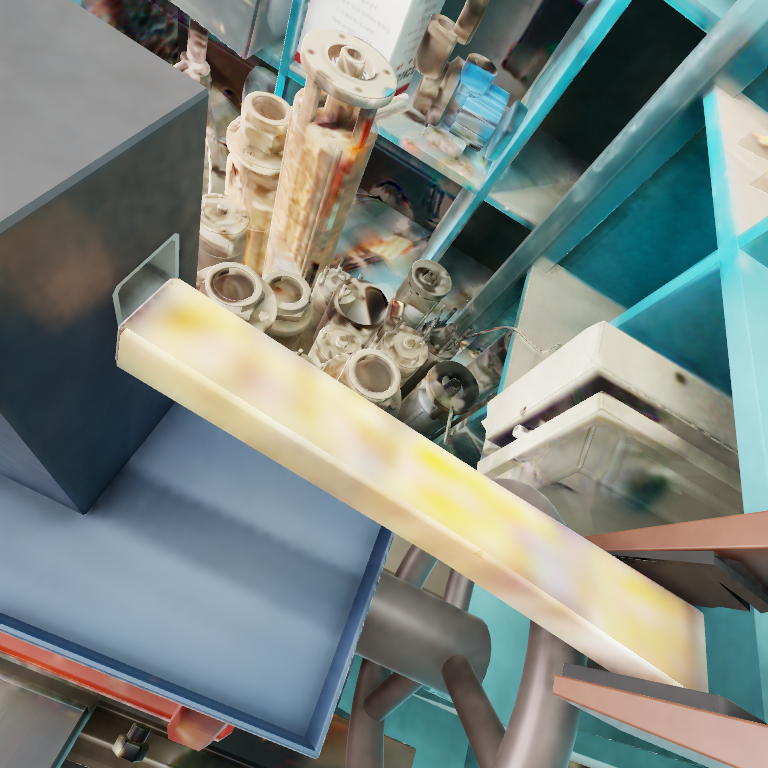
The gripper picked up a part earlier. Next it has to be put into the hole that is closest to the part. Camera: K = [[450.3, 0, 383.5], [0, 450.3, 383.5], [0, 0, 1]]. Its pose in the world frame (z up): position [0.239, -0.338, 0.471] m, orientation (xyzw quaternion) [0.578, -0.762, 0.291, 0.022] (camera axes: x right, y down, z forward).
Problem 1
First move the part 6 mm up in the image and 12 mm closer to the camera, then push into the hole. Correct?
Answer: Not yet. That move goes the wrong way. Tilt the part's rear end 3° up in the image and 6° closer to the camera, pivoting on its leading end. Twist it 3° counterclockwise, as seen from its rear end. Move the part 6 mm up in the image and 12 mm farther from the camera. Then guide it straight in.
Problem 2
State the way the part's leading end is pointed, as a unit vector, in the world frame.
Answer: [0.69, 0.71, 0.12]
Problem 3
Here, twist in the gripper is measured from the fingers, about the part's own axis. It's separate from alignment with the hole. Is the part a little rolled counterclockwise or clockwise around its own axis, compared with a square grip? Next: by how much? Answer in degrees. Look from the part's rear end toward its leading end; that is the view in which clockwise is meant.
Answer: 5° clockwise
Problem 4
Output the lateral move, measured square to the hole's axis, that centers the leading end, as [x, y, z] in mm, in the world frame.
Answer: [8.1, -7.8, -8.1]
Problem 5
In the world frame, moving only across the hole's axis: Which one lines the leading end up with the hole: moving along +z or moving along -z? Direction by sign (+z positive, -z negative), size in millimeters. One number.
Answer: -8
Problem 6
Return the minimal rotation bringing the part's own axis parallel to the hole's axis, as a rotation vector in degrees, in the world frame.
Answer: [-5, 5, 0]
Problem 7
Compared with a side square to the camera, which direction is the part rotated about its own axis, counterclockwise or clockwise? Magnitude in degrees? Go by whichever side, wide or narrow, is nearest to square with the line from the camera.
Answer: 29° clockwise
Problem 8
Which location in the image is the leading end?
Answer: (142, 318)
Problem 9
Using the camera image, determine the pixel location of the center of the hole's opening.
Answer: (149, 284)
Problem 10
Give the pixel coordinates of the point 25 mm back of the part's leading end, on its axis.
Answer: (263, 394)
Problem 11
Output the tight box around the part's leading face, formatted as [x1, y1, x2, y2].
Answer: [110, 270, 174, 365]
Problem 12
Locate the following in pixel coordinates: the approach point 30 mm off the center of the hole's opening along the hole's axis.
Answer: (279, 359)
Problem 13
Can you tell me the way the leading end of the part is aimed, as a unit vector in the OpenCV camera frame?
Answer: [-0.80, -0.55, -0.22]
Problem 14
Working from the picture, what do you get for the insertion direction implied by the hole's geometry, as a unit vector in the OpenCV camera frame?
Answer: [-0.86, -0.50, -0.13]
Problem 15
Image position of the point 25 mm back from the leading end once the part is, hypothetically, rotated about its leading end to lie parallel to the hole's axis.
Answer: (267, 388)
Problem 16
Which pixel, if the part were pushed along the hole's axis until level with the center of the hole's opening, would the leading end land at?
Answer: (105, 297)
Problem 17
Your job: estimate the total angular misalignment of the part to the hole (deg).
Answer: 7
